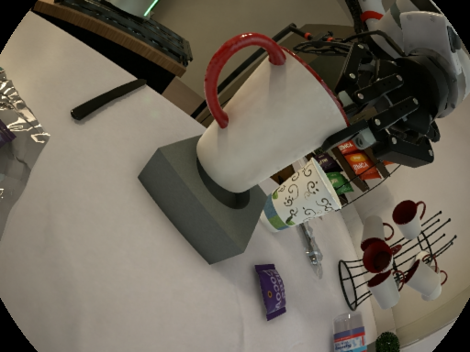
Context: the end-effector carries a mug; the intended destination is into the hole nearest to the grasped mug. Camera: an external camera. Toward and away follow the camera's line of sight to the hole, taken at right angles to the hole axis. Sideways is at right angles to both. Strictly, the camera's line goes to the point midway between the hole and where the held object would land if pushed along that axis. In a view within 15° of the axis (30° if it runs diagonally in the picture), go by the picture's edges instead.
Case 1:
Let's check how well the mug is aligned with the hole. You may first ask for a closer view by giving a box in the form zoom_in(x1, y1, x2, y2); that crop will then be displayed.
zoom_in(140, 10, 370, 240)
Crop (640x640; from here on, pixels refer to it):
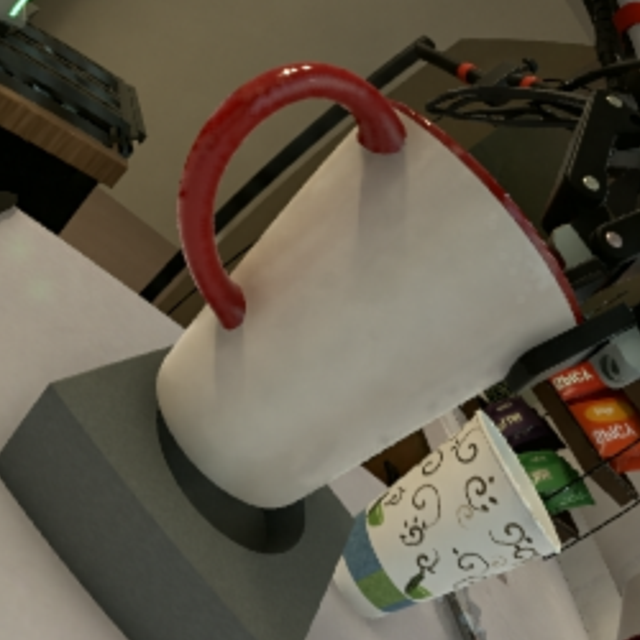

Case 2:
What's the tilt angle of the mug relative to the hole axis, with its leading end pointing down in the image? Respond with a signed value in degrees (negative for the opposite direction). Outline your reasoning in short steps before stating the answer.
Leading end at (232, 427)
50 mm back along its center line: (339, 334)
If it were straight, that would be at (343, 338)
The difference has a component of 5.9 px up in the image
At about 3.24 px/mm, that's 5.9 / 3.24 = 1.8 mm
Its rear end leans asin(1.8 / 50) = 2° that way, so its leading end points down in the image
Answer: 2
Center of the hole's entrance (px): (237, 463)
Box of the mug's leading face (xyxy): [155, 355, 298, 509]
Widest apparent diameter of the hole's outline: 201 px
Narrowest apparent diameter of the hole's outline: 106 px
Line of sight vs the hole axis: 59°
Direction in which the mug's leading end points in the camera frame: [-0.68, 0.55, 0.48]
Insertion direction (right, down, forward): [-0.71, 0.52, 0.47]
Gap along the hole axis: 6.1 mm
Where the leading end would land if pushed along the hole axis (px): (220, 437)
